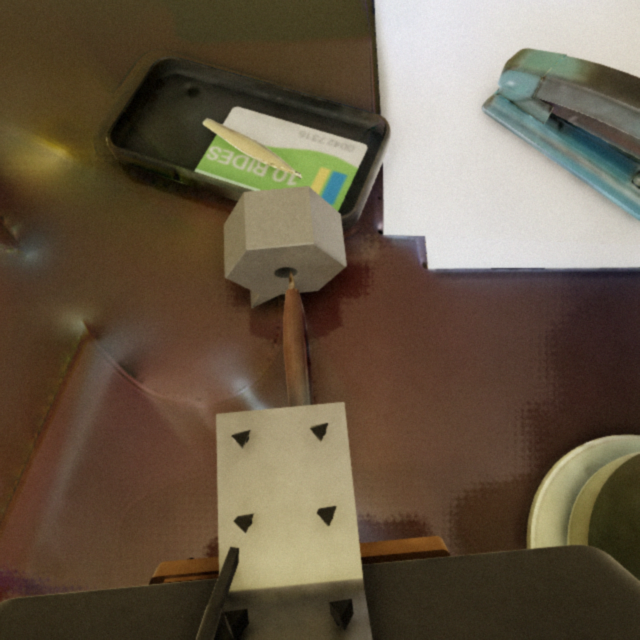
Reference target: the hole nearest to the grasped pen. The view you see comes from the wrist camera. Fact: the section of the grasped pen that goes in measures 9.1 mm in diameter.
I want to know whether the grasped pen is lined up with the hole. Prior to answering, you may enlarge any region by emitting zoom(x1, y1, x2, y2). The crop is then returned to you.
zoom(240, 210, 360, 330)
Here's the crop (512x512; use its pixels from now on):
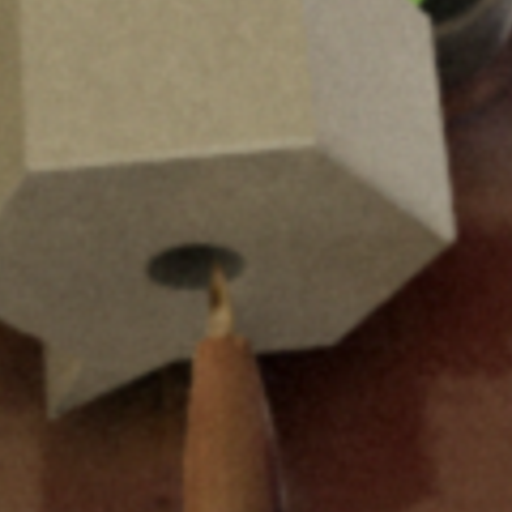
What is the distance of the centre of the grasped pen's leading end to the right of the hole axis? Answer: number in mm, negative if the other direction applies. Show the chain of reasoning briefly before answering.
Leading end at (217, 264), hole at (195, 267)
Gap along the axis ≈ 2.9 mm
Pushed straight in, it lands at (215, 237)
Its miss has a component of 21.5 px right
Scale that way ≈ 10.03 px/mm
Offset = 21.5 / 10.03 = 2.1 mm
Answer: 2.1
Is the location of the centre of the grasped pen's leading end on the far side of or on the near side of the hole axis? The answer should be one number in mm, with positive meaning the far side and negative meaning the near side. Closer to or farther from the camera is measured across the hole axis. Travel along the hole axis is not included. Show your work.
Leading end at (217, 264), hole at (195, 267)
Gap along the axis ≈ 2.9 mm
Pushed straight in, it lands at (215, 237)
Its miss has a component of 28.7 px to the near side
Scale that way ≈ 4.54 px/mm
Offset = 28.7 / 4.54 = 6.3 mm
Answer: -6.3
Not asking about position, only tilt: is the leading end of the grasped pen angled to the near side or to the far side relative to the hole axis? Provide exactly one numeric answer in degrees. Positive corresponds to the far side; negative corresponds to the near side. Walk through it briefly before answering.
Leading end at (217, 264)
20 mm back along its center line: (232, 459)
If it were straight, that would be at (231, 453)
The difference has a component of 5.9 px to the far side
At about 3.8 px/mm, that's 5.9 / 3.8 = 1.6 mm
Its tail end leans asin(1.6 / 20) = 5° that way, so its leading end points to the near side
Answer: -5
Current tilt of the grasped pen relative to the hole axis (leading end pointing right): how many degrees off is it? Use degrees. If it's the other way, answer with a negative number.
0
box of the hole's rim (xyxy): [145, 244, 245, 289]
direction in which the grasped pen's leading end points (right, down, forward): [-0.09, -0.96, 0.28]
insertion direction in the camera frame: [-0.09, -0.93, 0.35]
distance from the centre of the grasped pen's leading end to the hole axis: 6.7 mm
